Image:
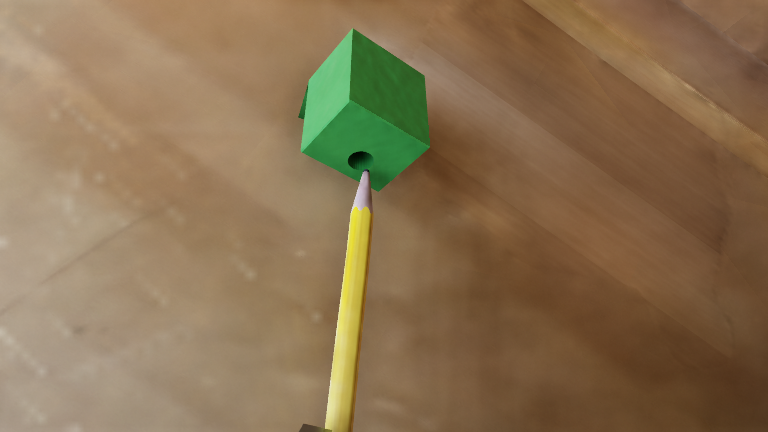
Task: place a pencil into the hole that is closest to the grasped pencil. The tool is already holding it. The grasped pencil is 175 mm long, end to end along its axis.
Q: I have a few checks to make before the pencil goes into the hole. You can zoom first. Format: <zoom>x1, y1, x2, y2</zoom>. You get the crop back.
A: <zoom>300, 130, 430, 260</zoom>
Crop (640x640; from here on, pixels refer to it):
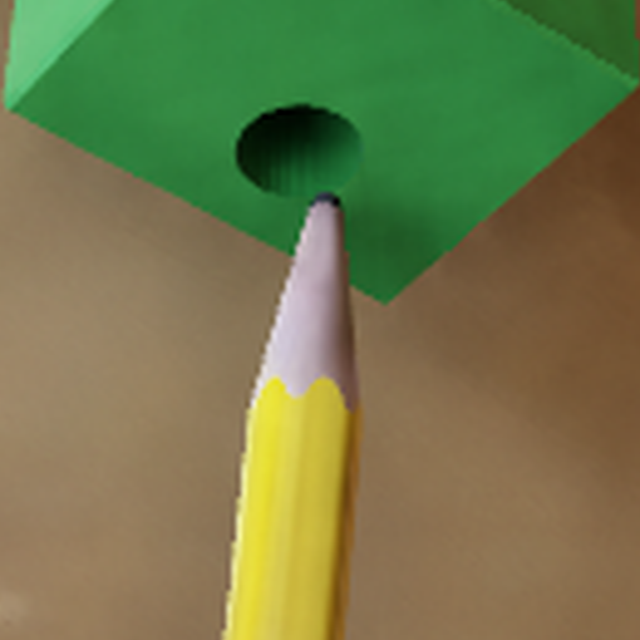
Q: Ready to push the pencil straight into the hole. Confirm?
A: Not yet. Swing the pencil's back end 4.5 deg to the right and 9.8 deg toward the viewer, pivoting on its leading end. Shift the pencil 1.9 mm to the left and 2.0 mm toward the viewer. Then push it straight in.
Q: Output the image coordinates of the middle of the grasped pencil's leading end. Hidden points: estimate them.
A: (328, 194)
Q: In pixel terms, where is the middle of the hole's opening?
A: (299, 152)
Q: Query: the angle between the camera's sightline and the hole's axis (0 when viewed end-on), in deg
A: 45.3
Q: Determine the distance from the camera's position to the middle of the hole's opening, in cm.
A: 19.3 cm
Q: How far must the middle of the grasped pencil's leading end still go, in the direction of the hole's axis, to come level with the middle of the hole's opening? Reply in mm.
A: 1.7 mm
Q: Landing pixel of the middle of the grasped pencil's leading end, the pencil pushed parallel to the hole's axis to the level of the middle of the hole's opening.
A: (328, 175)
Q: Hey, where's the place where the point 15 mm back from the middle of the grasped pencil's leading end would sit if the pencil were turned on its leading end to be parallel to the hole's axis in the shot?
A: (325, 369)
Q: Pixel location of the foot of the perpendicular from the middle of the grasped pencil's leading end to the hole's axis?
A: (299, 171)
